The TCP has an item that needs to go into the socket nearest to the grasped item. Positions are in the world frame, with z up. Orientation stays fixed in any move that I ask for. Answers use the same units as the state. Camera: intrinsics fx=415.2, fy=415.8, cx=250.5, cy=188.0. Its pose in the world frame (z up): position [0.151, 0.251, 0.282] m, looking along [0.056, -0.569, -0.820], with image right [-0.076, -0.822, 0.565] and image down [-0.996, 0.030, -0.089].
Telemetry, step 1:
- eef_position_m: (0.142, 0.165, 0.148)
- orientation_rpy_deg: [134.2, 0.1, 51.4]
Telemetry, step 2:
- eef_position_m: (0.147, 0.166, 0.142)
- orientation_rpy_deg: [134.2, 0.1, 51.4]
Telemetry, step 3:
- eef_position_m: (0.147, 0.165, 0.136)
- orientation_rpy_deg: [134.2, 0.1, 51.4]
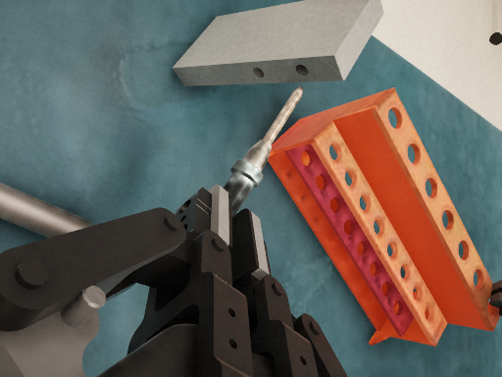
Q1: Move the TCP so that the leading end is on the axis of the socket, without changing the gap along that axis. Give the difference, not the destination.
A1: (0.003, 0.003, -0.002)
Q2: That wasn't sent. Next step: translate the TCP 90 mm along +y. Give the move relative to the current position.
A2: (0.000, 0.090, 0.000)
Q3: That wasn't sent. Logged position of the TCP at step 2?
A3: (0.147, 0.166, 0.142)
